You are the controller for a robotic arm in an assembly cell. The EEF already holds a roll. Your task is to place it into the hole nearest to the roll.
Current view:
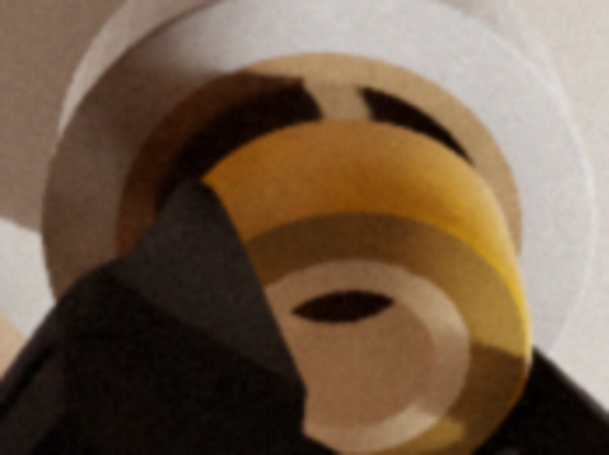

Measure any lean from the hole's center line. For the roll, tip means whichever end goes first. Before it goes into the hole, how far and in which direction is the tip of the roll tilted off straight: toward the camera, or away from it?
5.5° toward the camera
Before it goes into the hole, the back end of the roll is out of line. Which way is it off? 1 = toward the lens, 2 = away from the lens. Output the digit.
2
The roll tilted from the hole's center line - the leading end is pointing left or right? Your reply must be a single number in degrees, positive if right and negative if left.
-1.0
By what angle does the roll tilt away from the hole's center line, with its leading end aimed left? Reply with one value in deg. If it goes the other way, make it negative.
+1.0
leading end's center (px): [338, 259]
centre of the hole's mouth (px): [319, 237]
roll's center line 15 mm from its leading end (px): [346, 340]
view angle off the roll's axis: 37.6°
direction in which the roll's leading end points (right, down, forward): [-0.04, -0.39, 0.92]
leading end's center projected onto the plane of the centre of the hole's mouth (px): [336, 236]
